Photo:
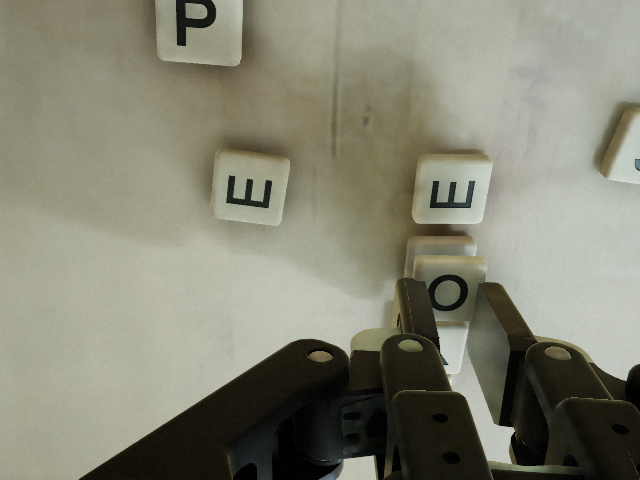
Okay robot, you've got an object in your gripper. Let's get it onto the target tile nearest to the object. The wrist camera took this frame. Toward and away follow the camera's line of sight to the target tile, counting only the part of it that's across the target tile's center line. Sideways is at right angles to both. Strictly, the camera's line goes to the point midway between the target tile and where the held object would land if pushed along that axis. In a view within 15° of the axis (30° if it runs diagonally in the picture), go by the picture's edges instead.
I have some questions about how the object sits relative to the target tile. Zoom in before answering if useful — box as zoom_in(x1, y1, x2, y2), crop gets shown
zoom_in(380, 220, 530, 370)
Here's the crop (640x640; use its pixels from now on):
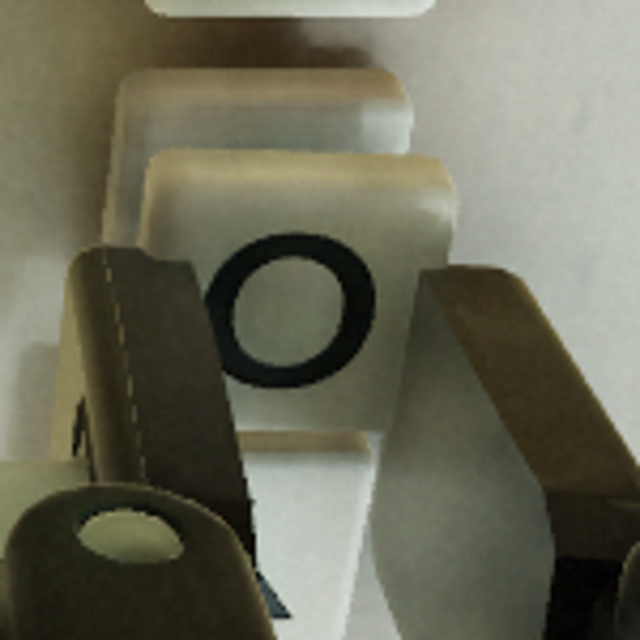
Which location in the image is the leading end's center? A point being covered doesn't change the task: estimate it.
[280, 277]
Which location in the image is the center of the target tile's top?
[258, 223]
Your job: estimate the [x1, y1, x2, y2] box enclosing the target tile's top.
[102, 100, 422, 340]
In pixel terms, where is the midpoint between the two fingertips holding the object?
[273, 389]
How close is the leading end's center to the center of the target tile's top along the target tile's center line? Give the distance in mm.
6 mm
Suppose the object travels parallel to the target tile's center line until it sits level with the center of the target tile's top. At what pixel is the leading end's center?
[259, 223]
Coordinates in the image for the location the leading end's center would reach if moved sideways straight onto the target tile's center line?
[278, 277]
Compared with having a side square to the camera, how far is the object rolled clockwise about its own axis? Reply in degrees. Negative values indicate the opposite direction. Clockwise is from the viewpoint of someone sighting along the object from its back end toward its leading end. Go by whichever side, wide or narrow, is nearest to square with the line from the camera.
22.2
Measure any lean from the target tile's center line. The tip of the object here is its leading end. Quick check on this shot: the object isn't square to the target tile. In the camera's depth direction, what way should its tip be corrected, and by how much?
Toward the camera, 3.4°
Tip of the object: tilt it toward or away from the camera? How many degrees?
Toward, 3.4°
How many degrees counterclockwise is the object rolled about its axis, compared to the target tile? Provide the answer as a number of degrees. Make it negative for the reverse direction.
-0.4
